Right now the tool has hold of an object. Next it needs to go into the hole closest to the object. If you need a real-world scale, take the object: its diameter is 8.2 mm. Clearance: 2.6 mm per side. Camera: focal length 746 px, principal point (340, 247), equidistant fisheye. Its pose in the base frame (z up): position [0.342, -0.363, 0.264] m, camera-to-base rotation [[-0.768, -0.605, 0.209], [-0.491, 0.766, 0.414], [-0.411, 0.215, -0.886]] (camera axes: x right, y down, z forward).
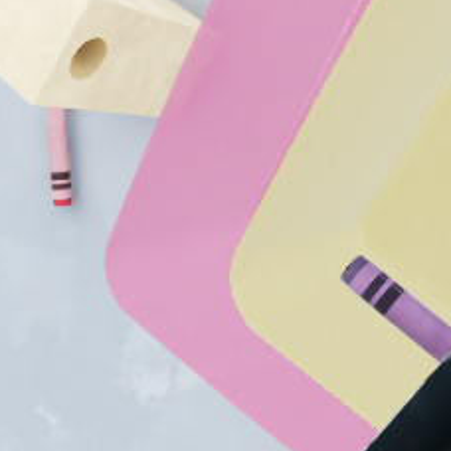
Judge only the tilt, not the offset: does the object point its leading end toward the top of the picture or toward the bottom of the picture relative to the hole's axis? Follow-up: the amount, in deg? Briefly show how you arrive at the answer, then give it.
Leading end at (349, 266)
30 mm back along its center line: (447, 346)
If it were straight, that would be at (449, 345)
The difference has a component of 2.2 px toward the bottom of the picture
At about 4.29 px/mm, that's 2.2 / 4.29 = 0.5 mm
Its tail end leans asin(0.5 / 30) = 1° that way, so its leading end points toward the top of the picture
Answer: 1 degree up
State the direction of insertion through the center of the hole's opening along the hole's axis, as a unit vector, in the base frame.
[1.00, 0.00, 0.00]
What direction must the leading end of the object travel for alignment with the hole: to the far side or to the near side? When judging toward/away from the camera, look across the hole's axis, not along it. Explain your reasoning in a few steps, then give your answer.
Leading end at (349, 266), hole at (88, 58)
Gap along the axis ≈ 92.6 mm
Pushed straight in, it lands at (94, 63)
Its miss has a component of 7.2 px to the far side
Scale that way ≈ 2.05 px/mm
Offset = 7.2 / 2.05 = 3.5 mm
Answer: Near side
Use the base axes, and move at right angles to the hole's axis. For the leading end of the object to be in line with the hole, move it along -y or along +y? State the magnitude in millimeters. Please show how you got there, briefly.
Move toward the bottom of the picture ≈ 0.0 mm, along [0.00, 0.90, 0.43]
Move to the far side ≈ -3.5 mm, along [0.00, 0.43, -0.90]
y: 0.0 × 0.9 + -3.5 × 0.43 = -1.5 mm
Answer: 1.5 mm -y
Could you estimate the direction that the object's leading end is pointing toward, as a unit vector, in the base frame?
[1.00, -0.04, 0.04]
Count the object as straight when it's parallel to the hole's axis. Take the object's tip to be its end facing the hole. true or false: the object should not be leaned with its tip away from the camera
false
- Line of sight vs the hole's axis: 54 degrees
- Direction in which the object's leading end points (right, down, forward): [-0.76, -0.63, 0.16]
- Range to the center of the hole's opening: 21.2 cm
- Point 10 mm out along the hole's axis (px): (111, 77)
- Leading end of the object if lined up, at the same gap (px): (347, 265)
